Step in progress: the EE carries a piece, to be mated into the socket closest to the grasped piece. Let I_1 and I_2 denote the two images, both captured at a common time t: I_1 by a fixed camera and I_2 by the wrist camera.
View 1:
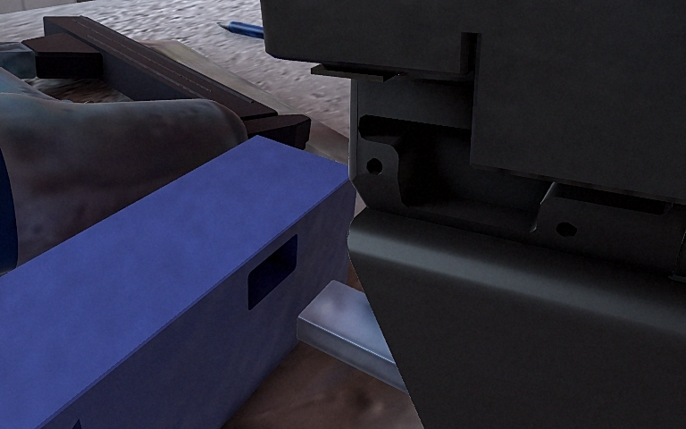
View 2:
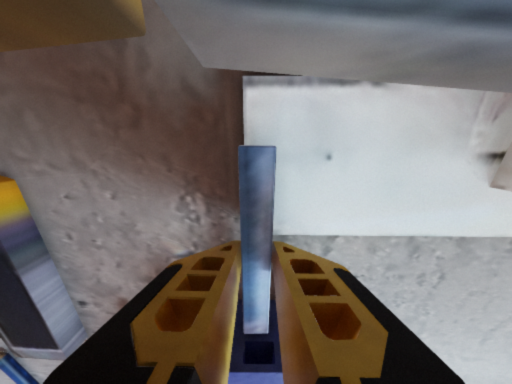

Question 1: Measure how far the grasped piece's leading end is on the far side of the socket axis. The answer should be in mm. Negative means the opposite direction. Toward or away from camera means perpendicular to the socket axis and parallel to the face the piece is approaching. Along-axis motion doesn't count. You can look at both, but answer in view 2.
7.9

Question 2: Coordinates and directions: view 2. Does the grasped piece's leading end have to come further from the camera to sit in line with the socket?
no

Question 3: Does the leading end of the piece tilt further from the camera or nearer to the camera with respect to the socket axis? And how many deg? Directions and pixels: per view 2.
0°

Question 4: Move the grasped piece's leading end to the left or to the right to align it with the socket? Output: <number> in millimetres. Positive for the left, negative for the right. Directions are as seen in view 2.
-2.2

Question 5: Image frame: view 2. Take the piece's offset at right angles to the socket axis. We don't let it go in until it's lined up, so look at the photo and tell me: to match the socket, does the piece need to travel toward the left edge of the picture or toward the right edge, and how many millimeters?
Toward the right edge, 2.2 mm
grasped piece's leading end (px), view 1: (314, 307)
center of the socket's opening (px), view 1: (273, 271)
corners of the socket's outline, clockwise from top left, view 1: (247, 274), (297, 232), (296, 268), (248, 312)
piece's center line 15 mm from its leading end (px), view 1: (366, 332)
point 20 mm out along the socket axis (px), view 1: (343, 302)
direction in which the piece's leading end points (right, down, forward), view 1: [-0.86, -0.34, 0.38]
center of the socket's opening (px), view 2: (259, 352)
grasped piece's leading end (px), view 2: (255, 327)
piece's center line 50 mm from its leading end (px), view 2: (256, 270)
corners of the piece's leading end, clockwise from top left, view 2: (244, 321), (267, 321), (268, 334), (243, 334)
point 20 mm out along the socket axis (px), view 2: (259, 332)
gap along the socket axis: 11.0 mm
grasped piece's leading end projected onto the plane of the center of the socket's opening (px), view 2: (255, 337)
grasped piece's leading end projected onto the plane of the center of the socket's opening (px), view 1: (278, 290)

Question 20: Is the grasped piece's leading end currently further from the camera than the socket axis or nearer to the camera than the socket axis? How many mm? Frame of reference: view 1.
further, 7.1 mm

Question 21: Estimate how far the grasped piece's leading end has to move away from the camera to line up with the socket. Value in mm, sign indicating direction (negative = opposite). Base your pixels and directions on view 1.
-7.1
